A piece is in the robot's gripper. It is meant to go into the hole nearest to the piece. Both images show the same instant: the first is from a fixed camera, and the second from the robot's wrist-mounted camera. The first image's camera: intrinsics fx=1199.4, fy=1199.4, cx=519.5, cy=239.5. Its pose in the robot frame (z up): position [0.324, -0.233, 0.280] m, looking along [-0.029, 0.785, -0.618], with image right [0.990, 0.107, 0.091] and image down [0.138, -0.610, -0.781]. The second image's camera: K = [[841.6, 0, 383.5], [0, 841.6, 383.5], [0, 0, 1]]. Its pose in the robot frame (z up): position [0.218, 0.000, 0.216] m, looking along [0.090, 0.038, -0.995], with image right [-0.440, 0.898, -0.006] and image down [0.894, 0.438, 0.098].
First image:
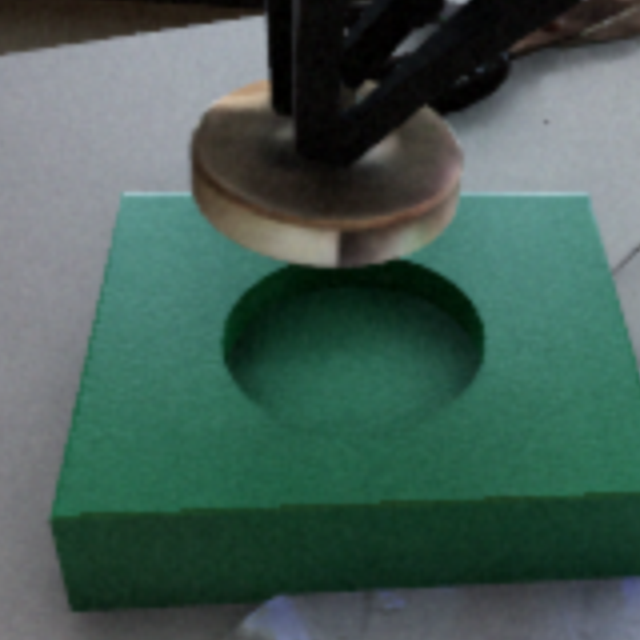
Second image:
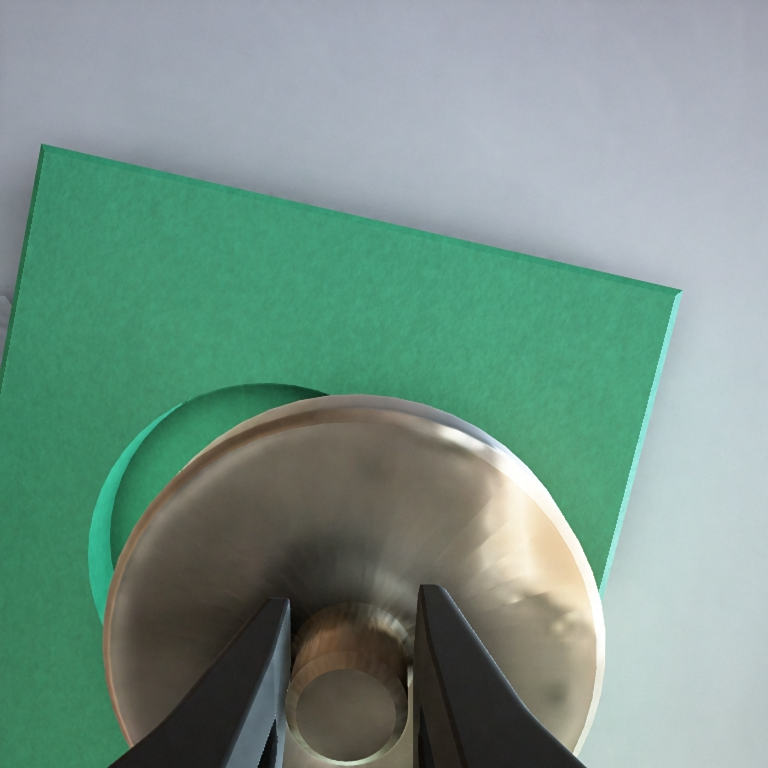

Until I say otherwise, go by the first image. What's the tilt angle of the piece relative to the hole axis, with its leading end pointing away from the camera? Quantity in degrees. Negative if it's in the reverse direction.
0

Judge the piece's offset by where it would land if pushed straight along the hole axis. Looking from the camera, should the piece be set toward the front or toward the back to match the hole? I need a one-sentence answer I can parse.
It should be set toward the front.

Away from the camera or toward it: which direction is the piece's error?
Away from the camera.

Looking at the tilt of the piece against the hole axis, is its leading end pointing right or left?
Left

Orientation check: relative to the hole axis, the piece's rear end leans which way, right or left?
Right

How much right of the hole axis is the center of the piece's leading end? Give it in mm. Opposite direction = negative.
-7.5

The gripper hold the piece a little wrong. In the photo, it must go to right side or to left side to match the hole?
Right side

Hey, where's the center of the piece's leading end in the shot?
x=327, y=186

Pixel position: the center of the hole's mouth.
x=355, y=335

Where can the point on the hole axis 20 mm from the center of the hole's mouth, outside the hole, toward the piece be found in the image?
x=356, y=279

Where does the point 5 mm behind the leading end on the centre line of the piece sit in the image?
x=328, y=170

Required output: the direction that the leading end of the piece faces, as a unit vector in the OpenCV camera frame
[-0.15, 0.78, 0.61]

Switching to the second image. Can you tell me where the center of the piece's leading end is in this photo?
x=357, y=616

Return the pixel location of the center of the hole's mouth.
x=267, y=561

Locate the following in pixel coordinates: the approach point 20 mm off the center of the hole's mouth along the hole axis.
x=250, y=597

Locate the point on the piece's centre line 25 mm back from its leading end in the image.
x=347, y=704

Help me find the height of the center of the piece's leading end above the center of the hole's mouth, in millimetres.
37.0 mm

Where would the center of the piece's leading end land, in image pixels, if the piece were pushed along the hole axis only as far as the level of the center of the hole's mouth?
x=364, y=546

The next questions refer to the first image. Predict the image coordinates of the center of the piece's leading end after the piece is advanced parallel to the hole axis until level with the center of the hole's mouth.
x=328, y=292

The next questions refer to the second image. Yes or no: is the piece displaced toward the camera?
Yes
